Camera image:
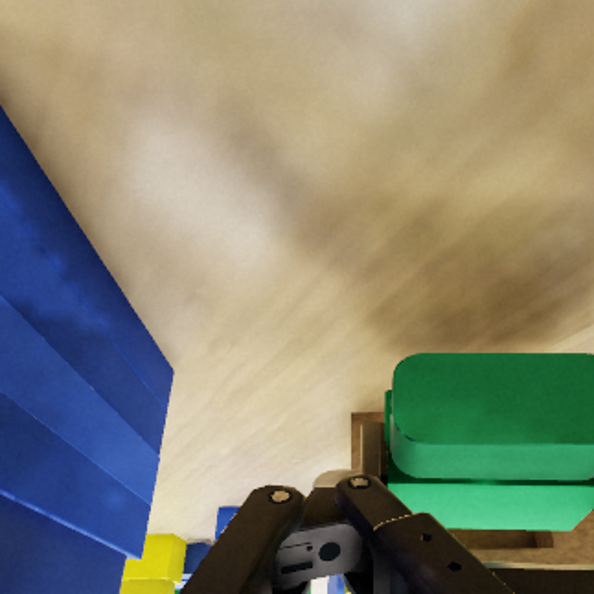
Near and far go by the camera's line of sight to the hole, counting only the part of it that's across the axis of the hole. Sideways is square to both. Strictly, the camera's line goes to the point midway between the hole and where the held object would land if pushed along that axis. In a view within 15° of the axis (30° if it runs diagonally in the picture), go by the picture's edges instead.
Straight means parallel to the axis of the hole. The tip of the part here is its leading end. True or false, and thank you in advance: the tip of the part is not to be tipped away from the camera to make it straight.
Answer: False

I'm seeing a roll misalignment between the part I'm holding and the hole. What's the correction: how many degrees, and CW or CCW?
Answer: 1.8° CCW

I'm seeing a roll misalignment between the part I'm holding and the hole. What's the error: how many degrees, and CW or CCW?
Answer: 1.8° CW

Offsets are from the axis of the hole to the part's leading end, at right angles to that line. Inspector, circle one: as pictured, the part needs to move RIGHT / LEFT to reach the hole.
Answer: Right

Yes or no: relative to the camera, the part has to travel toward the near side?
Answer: No
